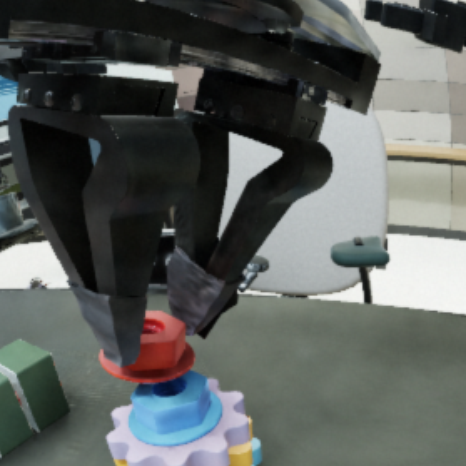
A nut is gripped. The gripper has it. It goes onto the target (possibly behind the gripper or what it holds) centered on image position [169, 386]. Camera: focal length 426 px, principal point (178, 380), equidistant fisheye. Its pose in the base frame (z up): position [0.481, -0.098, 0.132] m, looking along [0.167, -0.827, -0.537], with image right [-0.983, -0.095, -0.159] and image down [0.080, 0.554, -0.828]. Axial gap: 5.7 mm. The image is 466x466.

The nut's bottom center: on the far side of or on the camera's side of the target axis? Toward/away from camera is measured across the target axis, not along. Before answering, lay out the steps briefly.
Bottom at (147, 357), target at (169, 386)
Gap along the axis ≈ 5.7 mm
Pushed straight on, it lands at (150, 371)
Its miss has a component of 18.7 px away from the camera
Scale that way ≈ 1.47 px/mm
Offset = 18.7 / 1.47 = 12.7 mm
So: Far side
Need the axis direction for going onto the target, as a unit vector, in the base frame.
[0.00, 0.00, -1.00]
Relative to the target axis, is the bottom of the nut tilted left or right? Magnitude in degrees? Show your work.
Bottom at (147, 357)
10 mm back along its center line: (147, 333)
If it were straight, that would be at (141, 333)
The difference has a component of 5.7 px right
At about 2.85 px/mm, that's 5.7 / 2.85 = 2.0 mm
Its top leans asin(2.0 / 10) = 12° that way, so its bottom points left
So: Left, 12°
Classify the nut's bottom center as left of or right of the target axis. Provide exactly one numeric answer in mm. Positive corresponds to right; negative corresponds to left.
-5.4
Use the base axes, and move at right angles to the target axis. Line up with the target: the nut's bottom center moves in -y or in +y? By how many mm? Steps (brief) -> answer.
Move right ≈ 5.4 mm, along [-0.97, -0.25, 0.00]
Move away from the camera ≈ -12.7 mm, along [0.25, -0.97, 0.00]
y: 5.4 × -0.25 + -12.7 × -0.97 = 11.0 mm
So: +y, 11.0 mm
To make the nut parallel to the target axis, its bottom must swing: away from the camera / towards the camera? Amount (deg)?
Towards, 3°
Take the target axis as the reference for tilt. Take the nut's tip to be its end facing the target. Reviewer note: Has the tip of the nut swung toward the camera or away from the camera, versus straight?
The tip has swung 3° away from the camera.
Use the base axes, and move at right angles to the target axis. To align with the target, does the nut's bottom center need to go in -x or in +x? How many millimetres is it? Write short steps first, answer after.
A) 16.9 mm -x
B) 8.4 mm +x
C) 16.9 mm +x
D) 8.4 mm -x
Move right ≈ 5.4 mm, along [-0.97, -0.25, 0.00]
Move away from the camera ≈ -12.7 mm, along [0.25, -0.97, 0.00]
x: 5.4 × -0.97 + -12.7 × 0.25 = -8.4 mm
So: D
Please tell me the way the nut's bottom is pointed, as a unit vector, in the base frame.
[0.21, 0.00, -0.98]
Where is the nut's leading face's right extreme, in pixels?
(194, 355)
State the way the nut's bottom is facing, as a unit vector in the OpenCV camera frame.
[-0.05, 0.83, 0.56]
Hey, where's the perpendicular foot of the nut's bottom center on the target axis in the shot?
(166, 372)
